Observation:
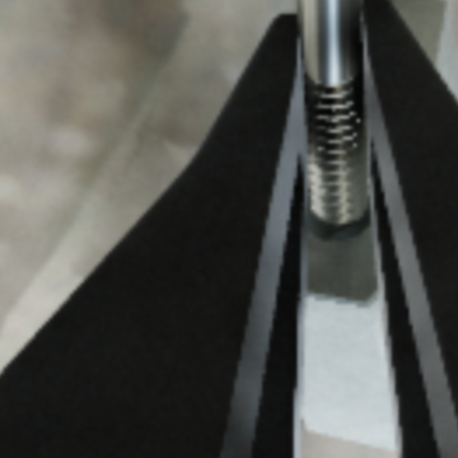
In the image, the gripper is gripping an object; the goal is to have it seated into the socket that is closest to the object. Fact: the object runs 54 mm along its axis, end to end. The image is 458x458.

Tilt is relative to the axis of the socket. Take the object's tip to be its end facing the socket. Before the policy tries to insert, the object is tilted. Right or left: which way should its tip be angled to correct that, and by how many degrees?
Right, 9 degrees
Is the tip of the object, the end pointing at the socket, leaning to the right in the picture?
No
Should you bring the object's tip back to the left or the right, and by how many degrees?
The right, 9°
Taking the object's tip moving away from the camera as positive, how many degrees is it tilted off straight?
4°
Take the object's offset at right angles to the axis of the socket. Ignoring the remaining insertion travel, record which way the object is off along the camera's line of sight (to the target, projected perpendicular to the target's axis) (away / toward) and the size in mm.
Toward, 2.1 mm
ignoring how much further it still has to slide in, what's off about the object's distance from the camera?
it's too close
